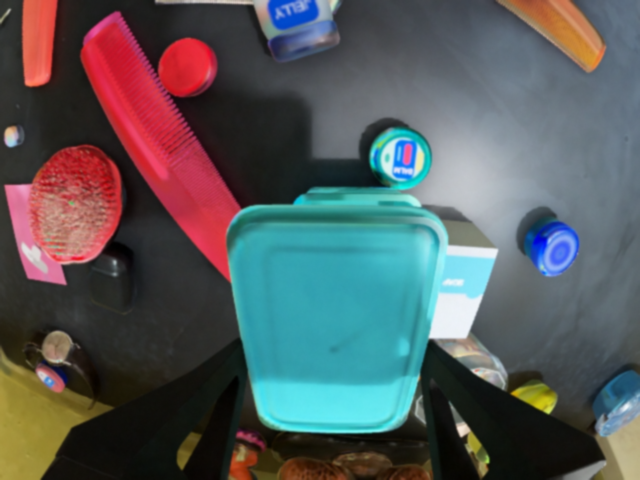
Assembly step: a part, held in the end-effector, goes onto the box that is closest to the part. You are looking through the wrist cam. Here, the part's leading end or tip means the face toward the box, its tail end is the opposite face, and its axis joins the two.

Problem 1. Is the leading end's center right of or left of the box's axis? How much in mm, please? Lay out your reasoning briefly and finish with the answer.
Leading end at (334, 343), box at (354, 285)
Gap along the axis ≈ 65.2 mm
Pushed straight on, it lands at (333, 260)
Its miss has a component of 19.1 px left
Scale that way ≈ 1.8 px/mm
Offset = 19.1 / 1.8 = 10.6 mm
So: Left, 10.6 mm
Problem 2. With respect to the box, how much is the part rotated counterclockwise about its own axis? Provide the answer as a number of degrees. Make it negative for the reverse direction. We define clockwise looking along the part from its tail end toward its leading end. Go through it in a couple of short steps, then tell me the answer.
Across its leading end, its midline runs from (245, 340) to (423, 341)
Matched to the box, that would run from (245, 340) to (423, 341)
So it's rolled about 0°
So: 0
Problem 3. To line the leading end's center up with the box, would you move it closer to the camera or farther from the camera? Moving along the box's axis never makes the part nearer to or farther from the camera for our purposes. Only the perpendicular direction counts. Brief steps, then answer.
Leading end at (334, 343), box at (354, 285)
Gap along the axis ≈ 65.2 mm
Pushed straight on, it lands at (333, 260)
Its miss has a component of 26.5 px closer to the camera
Scale that way ≈ 1.54 px/mm
Offset = 26.5 / 1.54 = 17.2 mm
So: Farther
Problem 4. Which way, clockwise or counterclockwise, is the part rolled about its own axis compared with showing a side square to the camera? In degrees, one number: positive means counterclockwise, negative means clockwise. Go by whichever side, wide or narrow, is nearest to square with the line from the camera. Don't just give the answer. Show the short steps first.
Across its leading end, its midline runs from (245, 340) to (423, 341)
Square to the camera, that would run from (245, 341) to (423, 340)
So it's rolled about 1° clockwise
So: -1
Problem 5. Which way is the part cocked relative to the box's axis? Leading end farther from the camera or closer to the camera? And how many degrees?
Farther, 1°
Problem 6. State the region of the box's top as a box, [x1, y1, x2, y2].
[289, 193, 425, 353]
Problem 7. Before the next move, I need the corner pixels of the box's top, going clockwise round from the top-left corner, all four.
(289, 193), (425, 194), (401, 352), (298, 353)
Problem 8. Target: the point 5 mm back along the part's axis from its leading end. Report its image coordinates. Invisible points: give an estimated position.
(334, 352)
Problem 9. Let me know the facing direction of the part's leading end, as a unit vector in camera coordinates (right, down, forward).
[0.03, -0.41, 0.91]
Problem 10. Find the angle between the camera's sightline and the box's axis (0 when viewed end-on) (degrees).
33°
